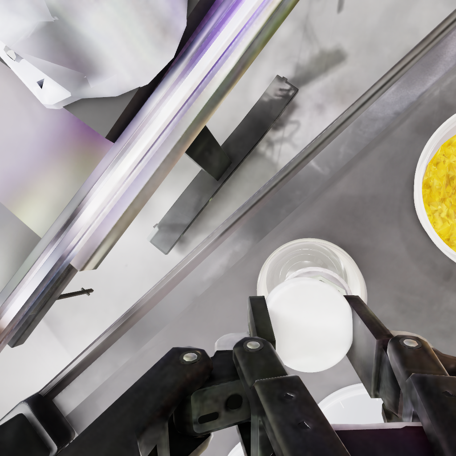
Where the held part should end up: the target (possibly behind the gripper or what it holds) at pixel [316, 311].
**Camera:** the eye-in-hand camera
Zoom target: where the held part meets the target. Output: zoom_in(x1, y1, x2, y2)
zoom_in(230, 210, 410, 390)
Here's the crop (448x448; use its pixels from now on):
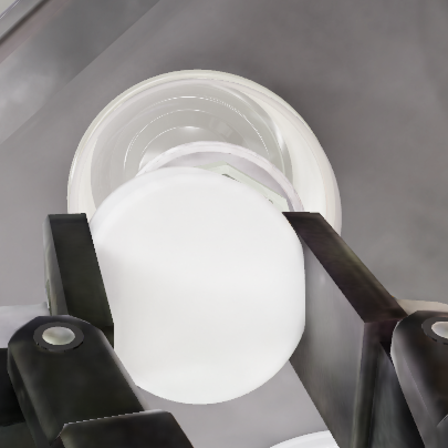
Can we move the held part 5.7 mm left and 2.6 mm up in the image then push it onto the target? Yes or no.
No. That move goes the wrong way. Swing the held part's tail end 8° left and 2° down in the image, pivoting on its leading end. Shift the held part 5.7 mm right and 2.6 mm up in the image. Then push it straight on.
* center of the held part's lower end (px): (182, 273)
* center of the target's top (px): (215, 251)
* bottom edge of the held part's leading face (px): (183, 382)
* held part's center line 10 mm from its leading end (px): (193, 283)
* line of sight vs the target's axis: 10°
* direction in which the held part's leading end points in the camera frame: [0.01, 0.08, 1.00]
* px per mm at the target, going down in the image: 6.0
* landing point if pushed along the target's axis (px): (180, 265)
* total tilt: 8°
